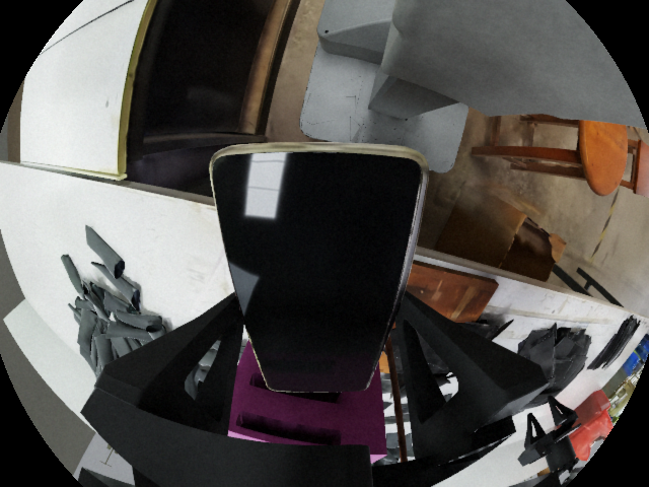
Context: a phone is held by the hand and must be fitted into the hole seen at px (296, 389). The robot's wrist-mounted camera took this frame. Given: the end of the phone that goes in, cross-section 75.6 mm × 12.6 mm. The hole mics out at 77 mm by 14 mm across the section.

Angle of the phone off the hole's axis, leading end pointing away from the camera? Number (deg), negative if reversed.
8
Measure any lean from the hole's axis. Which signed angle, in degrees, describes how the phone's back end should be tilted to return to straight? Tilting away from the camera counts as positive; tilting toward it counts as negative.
+8°
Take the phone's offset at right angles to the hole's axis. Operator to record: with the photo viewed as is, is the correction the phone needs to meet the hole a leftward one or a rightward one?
Leftward
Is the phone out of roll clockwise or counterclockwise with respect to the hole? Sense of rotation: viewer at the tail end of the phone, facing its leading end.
Counterclockwise
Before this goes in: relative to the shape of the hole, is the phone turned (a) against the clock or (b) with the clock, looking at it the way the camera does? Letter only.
a
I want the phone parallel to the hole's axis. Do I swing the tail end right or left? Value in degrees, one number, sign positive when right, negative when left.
10
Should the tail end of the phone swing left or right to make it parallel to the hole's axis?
Right
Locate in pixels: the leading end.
(318, 386)
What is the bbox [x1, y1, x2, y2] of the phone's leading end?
[271, 378, 365, 391]
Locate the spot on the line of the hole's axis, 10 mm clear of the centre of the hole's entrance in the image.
(298, 383)
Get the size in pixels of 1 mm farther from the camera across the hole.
1.0
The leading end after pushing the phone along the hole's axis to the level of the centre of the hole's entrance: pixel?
(314, 395)
